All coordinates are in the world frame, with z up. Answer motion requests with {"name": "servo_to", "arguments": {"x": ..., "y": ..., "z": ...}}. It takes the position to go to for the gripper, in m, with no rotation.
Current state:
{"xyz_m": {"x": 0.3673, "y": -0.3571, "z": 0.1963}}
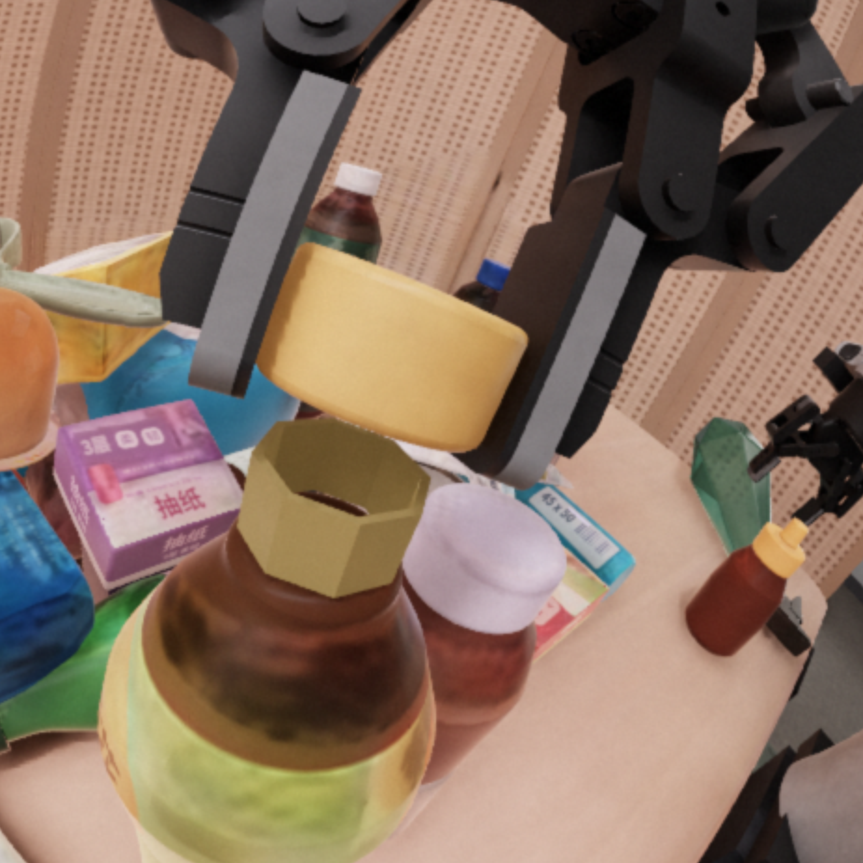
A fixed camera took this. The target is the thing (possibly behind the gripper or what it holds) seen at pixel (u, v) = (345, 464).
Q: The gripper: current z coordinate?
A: 0.1963
